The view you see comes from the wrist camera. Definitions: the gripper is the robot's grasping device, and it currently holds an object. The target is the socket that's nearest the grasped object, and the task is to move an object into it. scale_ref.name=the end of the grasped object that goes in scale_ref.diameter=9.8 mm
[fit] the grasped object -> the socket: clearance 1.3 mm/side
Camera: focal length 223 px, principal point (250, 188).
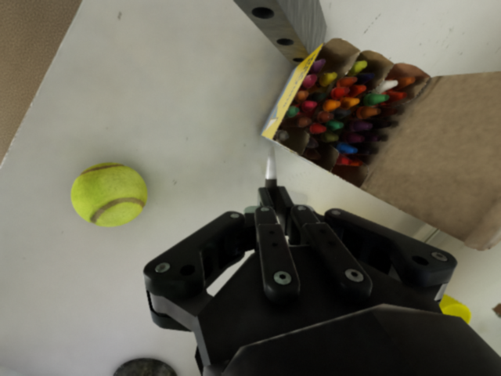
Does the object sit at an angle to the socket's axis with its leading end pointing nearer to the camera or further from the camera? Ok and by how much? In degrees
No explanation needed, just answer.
Further, 7 deg

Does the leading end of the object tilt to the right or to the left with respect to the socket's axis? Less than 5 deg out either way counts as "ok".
Left

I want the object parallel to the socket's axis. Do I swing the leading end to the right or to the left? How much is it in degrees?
Right, 7 deg

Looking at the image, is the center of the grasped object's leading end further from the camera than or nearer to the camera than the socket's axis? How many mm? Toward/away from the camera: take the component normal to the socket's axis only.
Nearer, 5.1 mm

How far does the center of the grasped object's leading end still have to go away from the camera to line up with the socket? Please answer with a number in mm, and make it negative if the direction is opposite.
5.1

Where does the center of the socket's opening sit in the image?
(285, 42)

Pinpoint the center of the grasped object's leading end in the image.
(271, 146)

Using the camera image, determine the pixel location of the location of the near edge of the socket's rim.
(285, 38)

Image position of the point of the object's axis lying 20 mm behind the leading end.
(271, 172)

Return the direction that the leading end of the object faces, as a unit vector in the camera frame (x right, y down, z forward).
[0.00, -0.99, -0.14]

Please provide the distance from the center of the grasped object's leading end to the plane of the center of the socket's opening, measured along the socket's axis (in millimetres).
72.5 mm

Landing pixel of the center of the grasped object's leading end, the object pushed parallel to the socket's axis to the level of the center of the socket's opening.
(285, 39)

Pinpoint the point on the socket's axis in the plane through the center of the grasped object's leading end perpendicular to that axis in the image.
(271, 146)

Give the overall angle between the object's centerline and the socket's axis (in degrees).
9 deg
